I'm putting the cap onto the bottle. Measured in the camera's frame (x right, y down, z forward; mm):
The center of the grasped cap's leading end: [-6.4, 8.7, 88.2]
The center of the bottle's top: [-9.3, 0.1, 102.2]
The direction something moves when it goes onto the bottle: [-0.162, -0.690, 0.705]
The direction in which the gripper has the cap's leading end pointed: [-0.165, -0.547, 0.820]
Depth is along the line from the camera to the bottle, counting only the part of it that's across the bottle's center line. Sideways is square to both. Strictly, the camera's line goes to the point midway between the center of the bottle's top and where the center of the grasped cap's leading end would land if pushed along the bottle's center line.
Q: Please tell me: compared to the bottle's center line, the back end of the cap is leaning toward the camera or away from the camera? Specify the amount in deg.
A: toward, 10.5°
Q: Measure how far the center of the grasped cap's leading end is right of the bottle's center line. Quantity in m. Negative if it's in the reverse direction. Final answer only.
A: 0.0004
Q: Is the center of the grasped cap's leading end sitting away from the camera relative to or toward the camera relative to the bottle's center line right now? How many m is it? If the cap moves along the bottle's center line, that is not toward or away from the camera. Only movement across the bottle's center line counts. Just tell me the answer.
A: toward, 0.0036 m
